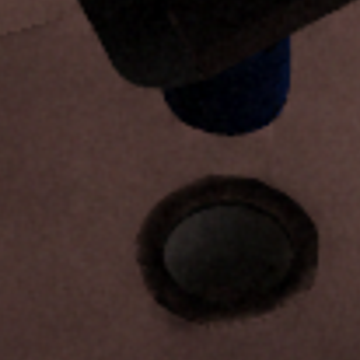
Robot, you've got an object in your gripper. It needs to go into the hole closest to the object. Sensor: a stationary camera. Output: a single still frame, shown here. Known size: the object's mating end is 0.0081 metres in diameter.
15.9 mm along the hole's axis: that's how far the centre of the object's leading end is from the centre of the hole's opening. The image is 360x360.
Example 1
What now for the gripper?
It's lined up and straight, so guide it straight in.
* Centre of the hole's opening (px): [228, 250]
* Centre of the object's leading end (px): [226, 92]
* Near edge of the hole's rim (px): [228, 302]
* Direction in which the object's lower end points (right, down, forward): [-0.02, 0.58, 0.81]
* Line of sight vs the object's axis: 41 degrees
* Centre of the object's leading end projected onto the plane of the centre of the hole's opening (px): [227, 245]
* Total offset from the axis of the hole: 0.04 cm
